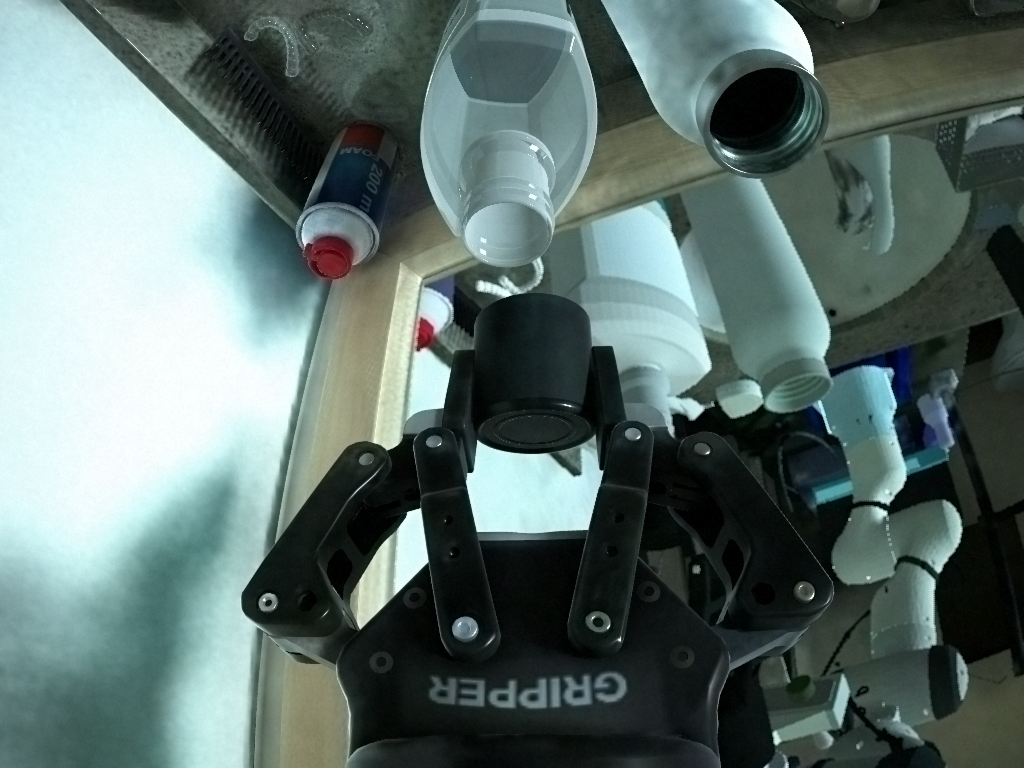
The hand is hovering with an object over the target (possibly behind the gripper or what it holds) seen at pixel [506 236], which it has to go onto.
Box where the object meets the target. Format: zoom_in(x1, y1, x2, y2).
zoom_in(320, 180, 720, 580)
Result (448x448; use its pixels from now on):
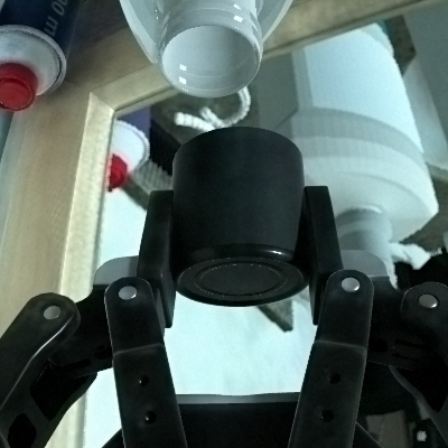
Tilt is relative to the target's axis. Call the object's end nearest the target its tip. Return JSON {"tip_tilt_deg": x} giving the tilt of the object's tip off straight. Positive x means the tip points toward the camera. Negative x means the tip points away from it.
{"tip_tilt_deg": 4.8}
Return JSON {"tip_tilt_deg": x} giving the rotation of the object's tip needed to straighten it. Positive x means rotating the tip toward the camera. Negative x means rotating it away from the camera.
{"tip_tilt_deg": -4.8}
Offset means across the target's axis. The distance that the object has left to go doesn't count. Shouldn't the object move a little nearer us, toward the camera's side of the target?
Yes
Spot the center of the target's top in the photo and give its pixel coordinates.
(209, 62)
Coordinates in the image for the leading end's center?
(238, 164)
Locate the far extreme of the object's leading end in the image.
(237, 198)
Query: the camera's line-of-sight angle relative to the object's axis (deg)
56.1
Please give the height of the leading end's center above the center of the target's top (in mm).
32.7
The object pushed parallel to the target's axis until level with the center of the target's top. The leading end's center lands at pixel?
(234, 92)
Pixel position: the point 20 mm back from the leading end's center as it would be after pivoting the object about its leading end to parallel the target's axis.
(240, 217)
